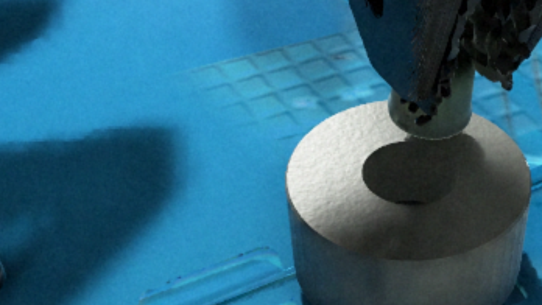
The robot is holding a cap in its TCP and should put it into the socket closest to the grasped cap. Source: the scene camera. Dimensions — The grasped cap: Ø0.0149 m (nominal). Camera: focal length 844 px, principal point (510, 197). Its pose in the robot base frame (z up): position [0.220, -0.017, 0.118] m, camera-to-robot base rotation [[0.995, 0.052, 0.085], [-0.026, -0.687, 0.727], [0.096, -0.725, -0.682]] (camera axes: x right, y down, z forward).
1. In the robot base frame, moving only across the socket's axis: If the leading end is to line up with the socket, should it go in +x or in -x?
-x

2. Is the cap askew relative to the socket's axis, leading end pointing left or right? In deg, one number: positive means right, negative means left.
-2.7

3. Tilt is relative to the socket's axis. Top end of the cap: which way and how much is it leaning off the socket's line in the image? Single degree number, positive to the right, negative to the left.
2.7°

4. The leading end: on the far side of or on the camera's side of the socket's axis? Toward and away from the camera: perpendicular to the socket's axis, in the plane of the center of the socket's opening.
Far side
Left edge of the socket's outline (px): (361, 170)
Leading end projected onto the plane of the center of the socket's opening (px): (429, 130)
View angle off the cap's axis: 48.4 degrees

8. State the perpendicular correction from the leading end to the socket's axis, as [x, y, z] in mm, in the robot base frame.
[-2.6, -11.4, 0.0]

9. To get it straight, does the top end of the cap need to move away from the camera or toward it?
Away

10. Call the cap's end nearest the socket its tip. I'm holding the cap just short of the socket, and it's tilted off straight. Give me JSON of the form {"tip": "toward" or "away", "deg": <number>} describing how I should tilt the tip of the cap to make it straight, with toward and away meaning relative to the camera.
{"tip": "toward", "deg": 4.1}
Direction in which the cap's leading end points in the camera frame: [-0.15, 0.67, 0.73]
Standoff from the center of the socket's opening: 0.0046 m

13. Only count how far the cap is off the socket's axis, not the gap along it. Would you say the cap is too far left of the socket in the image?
No

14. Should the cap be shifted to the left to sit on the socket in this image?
Yes

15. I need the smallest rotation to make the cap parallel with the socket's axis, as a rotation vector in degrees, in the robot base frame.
[-4, -3, 0]
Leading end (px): (429, 110)
